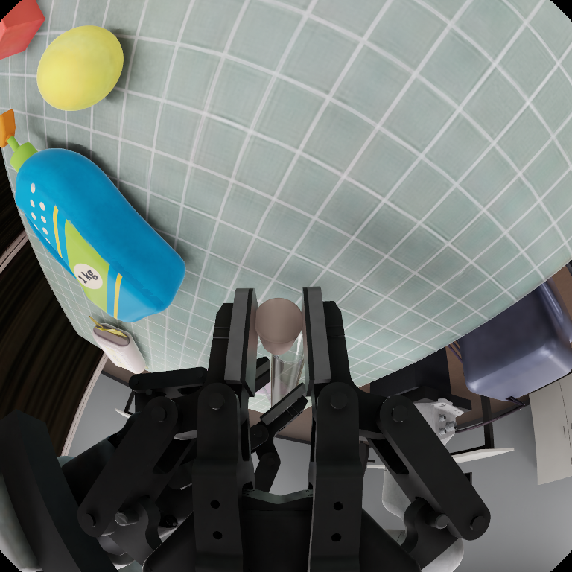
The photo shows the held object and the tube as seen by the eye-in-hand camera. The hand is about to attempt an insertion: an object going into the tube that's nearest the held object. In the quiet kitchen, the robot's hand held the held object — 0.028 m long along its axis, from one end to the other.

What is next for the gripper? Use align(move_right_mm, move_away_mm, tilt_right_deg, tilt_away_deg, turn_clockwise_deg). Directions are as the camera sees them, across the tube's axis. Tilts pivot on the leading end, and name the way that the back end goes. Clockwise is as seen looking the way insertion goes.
align(6.1, -0.4, -1, 11, 0)
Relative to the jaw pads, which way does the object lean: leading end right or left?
left
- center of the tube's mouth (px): (289, 345)
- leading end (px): (277, 339)
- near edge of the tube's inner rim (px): (288, 360)
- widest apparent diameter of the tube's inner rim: 34 px
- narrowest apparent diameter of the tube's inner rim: 29 px
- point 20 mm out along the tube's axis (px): (292, 325)
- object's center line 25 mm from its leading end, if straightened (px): (278, 310)
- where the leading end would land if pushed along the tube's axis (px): (277, 343)
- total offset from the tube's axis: 6.1 mm
